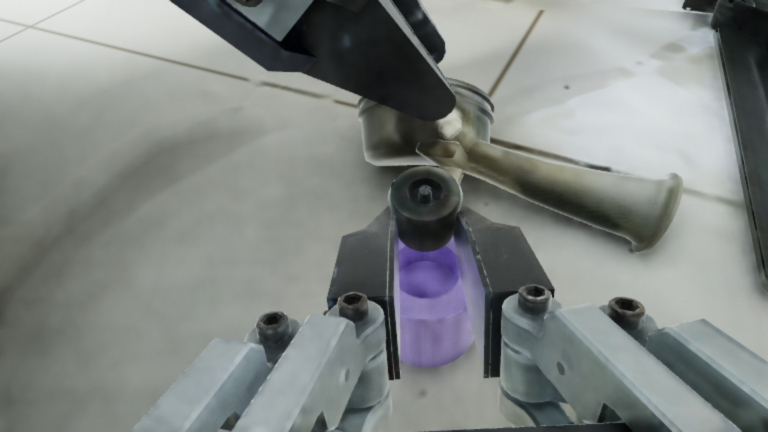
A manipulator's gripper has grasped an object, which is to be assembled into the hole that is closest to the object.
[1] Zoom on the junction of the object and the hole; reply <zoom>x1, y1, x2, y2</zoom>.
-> <zoom>300, 110, 510, 320</zoom>
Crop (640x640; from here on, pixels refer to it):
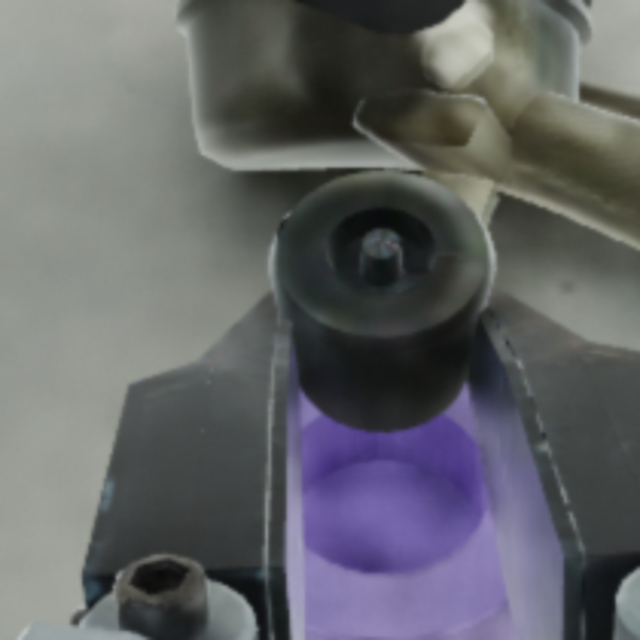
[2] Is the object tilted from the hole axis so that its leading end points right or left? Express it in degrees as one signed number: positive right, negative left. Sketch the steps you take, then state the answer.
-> Leading end at [381, 364]
20 mm back along its center line: [381, 242]
If it were straight, that would be at [378, 222]
The difference has a component of 2.6 px right
At about 11.14 px/mm, that's 2.6 / 11.14 = 0.2 mm
Its back end leans asin(0.2 / 20) = 1° that way, so its leading end points left
So: -1
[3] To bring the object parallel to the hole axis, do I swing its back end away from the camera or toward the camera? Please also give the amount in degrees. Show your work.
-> If it were straight, the object would be seen about 40° from end-on
It's seen about 33° from end-on
Its back end leans 40 - 33 = 7° toward the camera, so its leading end points away from the camera
So: away, 7 deg
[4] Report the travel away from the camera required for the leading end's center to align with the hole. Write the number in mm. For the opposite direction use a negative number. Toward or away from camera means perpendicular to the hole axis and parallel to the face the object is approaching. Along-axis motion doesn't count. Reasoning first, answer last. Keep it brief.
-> Leading end at [381, 364], hole at [382, 481]
Gap along the axis ≈ 17.1 mm
Pushed straight in, it lands at [383, 462]
Its miss has a component of 19.0 px away from the camera
Scale that way ≈ 7.44 px/mm
Offset = 19.0 / 7.44 = 2.6 mm
So: -2.6
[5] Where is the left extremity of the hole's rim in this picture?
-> [276, 483]
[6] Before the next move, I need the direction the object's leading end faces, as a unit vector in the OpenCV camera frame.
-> [0.07, 0.57, 0.82]
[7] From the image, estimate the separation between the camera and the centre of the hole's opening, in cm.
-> 15.2 cm
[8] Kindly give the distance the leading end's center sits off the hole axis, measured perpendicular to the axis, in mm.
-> 2.6 mm
